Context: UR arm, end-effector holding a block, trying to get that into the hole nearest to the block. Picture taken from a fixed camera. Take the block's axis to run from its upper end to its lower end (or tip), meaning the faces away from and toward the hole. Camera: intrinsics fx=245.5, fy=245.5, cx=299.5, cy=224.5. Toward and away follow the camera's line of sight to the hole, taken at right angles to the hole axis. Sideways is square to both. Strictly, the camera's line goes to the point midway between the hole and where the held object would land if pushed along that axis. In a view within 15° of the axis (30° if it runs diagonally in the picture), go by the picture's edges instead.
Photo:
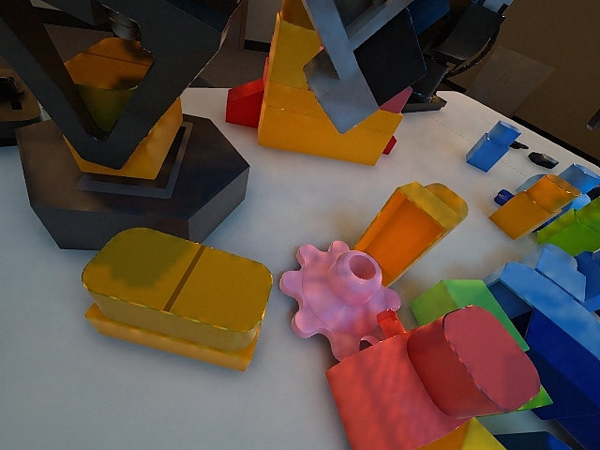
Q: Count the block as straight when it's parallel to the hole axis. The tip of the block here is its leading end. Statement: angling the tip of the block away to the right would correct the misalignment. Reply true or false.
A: false

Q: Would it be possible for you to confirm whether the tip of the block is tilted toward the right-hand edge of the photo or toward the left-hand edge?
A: It is tilted toward the right-hand edge.

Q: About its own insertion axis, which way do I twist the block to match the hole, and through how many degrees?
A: Counterclockwise, through 3 degrees.

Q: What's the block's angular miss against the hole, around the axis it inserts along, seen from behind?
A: 3 degrees clockwise

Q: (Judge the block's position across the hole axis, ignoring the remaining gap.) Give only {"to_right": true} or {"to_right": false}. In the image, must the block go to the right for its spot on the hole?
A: {"to_right": true}

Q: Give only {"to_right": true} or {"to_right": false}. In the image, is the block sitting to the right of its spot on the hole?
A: {"to_right": false}

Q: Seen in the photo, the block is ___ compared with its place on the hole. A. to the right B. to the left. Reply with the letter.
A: B
